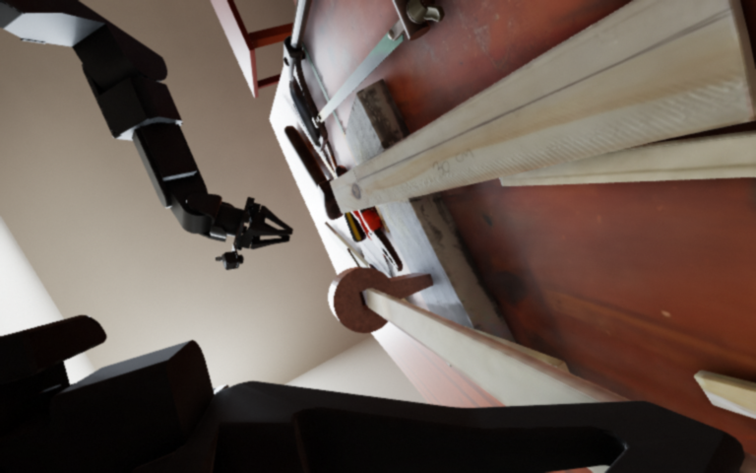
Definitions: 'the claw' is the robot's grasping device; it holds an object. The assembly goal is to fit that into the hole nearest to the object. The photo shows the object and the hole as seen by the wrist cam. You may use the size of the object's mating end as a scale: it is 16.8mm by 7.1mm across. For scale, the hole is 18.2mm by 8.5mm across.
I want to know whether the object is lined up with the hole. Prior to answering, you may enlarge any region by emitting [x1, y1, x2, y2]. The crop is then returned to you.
[320, 250, 420, 350]
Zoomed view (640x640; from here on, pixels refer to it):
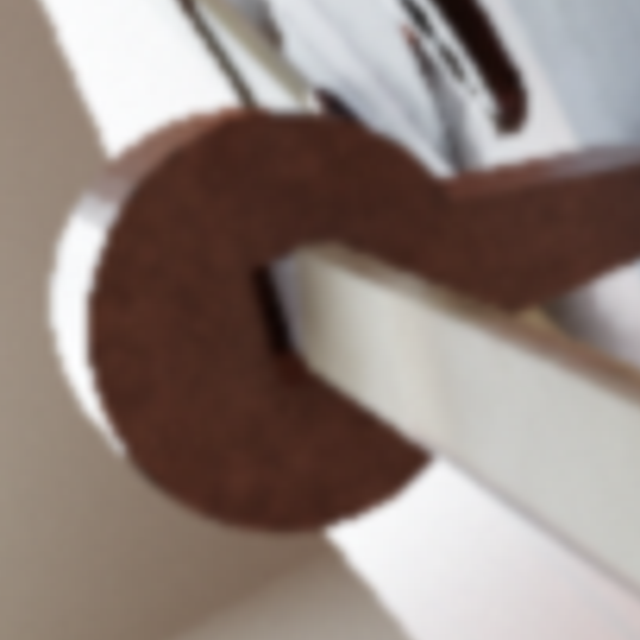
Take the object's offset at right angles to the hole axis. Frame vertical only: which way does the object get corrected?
Toward the bottom
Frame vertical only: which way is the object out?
Toward the top
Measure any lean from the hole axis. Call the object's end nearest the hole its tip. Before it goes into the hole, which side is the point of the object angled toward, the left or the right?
It's angled toward the right.
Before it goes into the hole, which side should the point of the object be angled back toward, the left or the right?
It should be angled back toward the left.
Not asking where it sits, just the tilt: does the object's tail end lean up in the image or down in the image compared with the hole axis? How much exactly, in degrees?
Down, 1°
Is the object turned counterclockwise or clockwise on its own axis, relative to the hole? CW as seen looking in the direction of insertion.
Clockwise
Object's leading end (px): (321, 303)
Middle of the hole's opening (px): (293, 320)
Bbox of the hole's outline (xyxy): [253, 255, 333, 385]
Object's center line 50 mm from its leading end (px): (406, 354)
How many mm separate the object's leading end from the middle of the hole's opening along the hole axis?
Unclear from nearly end-on: about 0 to 27 mm. A side view would help.
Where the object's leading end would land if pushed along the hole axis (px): (291, 291)
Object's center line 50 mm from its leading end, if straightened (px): (420, 346)
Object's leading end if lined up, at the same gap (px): (323, 335)
